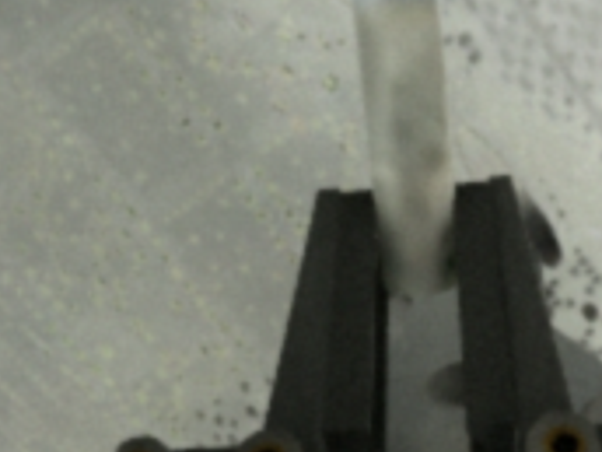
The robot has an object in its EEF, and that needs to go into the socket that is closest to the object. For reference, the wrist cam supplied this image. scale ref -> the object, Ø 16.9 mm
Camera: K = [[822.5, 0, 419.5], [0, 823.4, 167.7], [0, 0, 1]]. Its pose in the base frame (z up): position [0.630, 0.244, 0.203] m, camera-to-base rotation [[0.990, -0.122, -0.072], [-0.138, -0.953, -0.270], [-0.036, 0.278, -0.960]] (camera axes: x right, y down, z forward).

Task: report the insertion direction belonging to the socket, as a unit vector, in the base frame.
[0.03, -1.00, 0.00]
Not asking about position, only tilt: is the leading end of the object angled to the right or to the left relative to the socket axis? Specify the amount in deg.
4° left
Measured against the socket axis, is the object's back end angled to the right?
yes
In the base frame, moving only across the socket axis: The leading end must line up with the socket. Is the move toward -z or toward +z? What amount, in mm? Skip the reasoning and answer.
2 mm +z
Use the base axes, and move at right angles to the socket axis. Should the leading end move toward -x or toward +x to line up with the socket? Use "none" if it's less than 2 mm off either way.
+x
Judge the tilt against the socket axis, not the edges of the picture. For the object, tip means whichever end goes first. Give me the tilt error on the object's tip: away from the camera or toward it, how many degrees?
Away from the camera, 4°
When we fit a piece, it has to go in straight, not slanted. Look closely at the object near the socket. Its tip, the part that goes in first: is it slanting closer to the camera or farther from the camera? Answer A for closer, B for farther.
B
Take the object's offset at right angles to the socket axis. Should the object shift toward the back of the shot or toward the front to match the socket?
Toward the front
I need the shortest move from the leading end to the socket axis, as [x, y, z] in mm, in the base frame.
[5.3, 0.1, 1.9]
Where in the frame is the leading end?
(422, 277)
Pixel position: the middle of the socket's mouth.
(465, 381)
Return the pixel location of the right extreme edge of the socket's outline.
(506, 374)
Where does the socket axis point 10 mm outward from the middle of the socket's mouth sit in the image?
(458, 340)
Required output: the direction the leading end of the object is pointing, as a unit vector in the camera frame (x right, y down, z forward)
[0.09, 0.94, 0.33]
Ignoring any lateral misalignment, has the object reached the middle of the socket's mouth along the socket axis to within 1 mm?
no
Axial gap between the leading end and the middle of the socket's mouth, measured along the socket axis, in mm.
25 mm
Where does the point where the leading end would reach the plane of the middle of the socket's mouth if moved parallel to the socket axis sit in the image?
(441, 380)
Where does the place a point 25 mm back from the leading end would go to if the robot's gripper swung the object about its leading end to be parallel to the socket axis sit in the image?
(402, 164)
